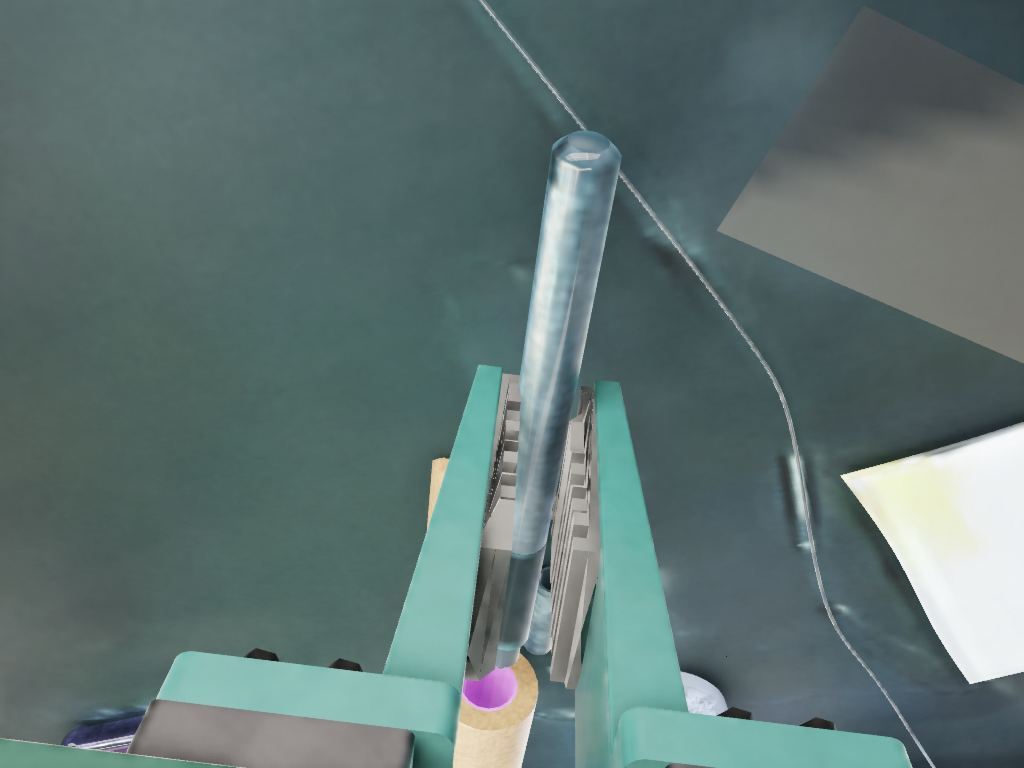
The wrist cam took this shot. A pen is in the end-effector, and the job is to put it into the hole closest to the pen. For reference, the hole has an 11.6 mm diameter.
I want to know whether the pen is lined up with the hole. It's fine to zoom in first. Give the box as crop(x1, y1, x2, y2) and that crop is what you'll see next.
crop(380, 558, 590, 768)
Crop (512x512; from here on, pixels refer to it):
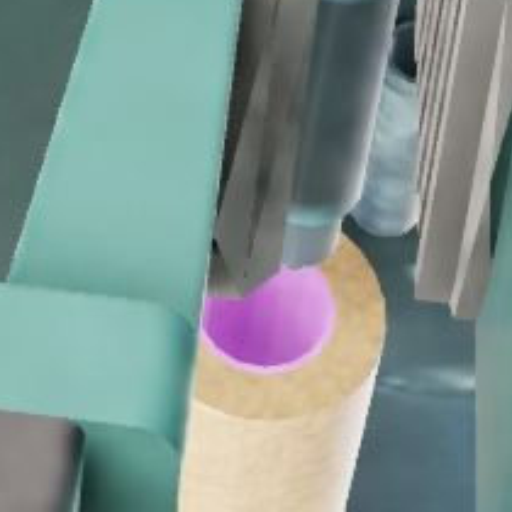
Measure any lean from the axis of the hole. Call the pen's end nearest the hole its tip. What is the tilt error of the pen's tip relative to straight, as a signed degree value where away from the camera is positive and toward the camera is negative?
+2°
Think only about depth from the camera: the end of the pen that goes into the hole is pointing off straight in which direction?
Away from the camera
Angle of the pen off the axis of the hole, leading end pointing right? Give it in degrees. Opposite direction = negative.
0
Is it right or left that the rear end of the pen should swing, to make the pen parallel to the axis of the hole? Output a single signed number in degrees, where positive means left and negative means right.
0
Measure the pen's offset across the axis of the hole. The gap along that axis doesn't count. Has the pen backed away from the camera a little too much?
Yes
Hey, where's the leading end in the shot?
(294, 266)
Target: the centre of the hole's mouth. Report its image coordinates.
(263, 307)
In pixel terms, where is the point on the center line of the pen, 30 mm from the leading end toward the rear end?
(328, 64)
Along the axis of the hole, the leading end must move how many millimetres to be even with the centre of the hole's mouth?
6.3 mm
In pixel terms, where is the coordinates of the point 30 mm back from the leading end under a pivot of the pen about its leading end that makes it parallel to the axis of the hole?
(332, 55)
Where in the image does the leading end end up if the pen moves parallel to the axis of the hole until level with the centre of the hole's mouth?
(286, 305)
